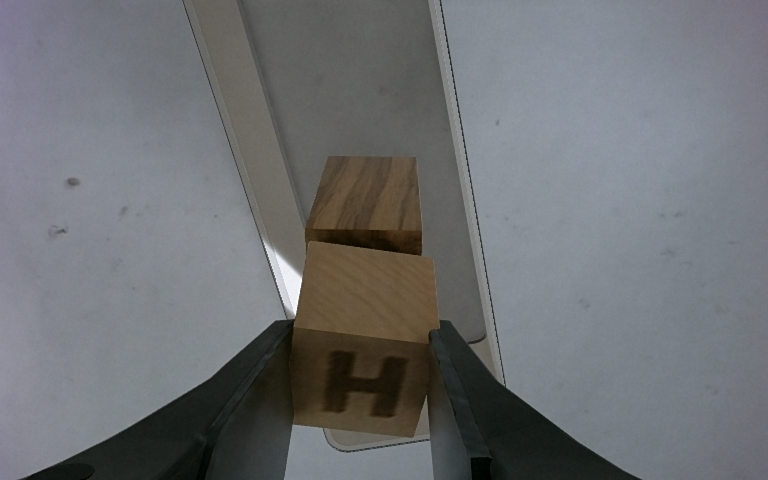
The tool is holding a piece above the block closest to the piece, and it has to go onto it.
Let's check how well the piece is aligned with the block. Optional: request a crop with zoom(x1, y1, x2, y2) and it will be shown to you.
zoom(250, 170, 500, 420)
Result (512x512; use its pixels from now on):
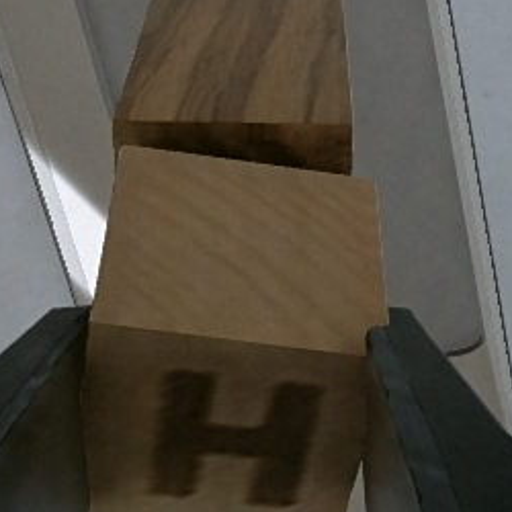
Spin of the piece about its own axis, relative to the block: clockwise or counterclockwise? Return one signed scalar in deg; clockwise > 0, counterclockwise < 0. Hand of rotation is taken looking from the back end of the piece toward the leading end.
9
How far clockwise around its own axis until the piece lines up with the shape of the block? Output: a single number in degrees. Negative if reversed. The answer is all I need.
-9
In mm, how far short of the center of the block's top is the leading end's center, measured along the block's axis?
5.7 mm
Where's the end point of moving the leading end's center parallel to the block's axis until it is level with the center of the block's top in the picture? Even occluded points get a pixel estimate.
(233, 234)
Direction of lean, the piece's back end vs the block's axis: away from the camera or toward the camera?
away
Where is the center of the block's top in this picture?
(233, 228)
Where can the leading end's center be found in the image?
(231, 257)
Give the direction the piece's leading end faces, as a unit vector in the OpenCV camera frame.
[0.01, -0.58, 0.82]
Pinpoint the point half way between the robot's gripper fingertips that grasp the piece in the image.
(226, 290)
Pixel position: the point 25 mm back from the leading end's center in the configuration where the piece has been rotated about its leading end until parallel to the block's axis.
(218, 379)
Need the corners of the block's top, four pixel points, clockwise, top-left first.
(109, 118), (355, 123), (347, 331), (119, 326)
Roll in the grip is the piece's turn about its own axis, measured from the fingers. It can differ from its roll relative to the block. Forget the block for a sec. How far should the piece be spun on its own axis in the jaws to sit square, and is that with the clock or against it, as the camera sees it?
9 degrees against the clock
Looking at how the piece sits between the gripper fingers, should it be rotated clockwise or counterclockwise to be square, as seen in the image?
Counterclockwise
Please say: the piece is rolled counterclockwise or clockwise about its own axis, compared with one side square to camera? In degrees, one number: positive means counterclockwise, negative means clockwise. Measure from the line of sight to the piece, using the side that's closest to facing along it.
-6
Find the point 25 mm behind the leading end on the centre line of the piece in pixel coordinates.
(222, 411)
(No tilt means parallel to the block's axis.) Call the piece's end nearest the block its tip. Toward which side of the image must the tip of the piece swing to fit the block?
Right
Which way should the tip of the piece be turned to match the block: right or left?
Right
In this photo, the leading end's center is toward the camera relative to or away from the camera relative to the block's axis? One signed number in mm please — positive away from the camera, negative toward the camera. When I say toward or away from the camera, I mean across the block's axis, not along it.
0.8
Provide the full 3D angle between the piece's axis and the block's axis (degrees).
10 degrees
